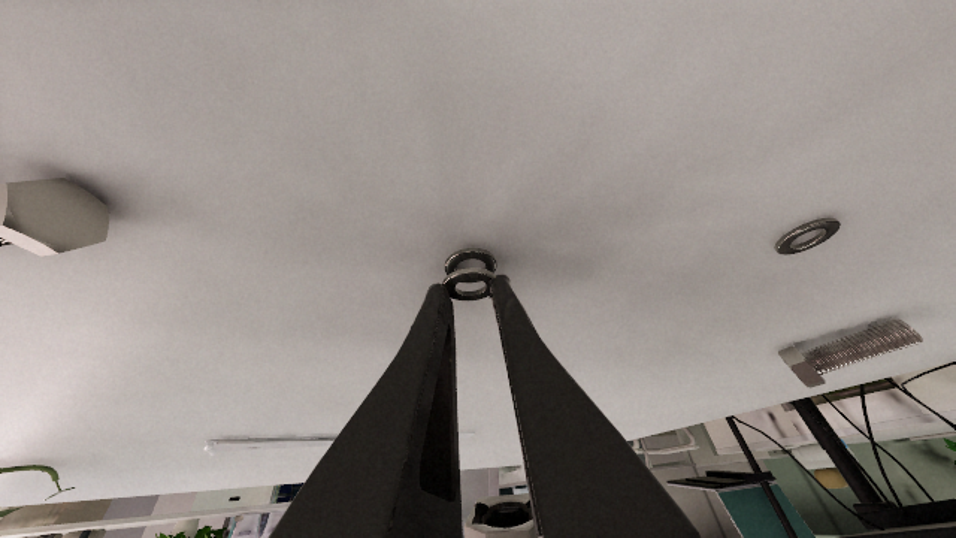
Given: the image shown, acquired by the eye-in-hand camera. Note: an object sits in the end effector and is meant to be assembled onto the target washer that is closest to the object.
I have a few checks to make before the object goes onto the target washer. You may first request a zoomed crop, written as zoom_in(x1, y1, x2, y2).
zoom_in(390, 180, 540, 330)
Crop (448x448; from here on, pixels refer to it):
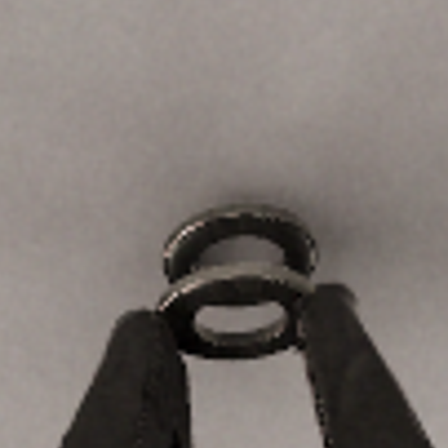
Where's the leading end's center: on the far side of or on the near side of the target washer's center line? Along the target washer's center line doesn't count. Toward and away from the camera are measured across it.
Near side
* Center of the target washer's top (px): (241, 265)
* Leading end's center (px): (239, 308)
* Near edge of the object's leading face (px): (234, 262)
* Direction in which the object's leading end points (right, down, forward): [-0.09, -0.83, 0.56]
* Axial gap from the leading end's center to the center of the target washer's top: 7.8 mm
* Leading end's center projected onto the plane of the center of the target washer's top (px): (234, 256)
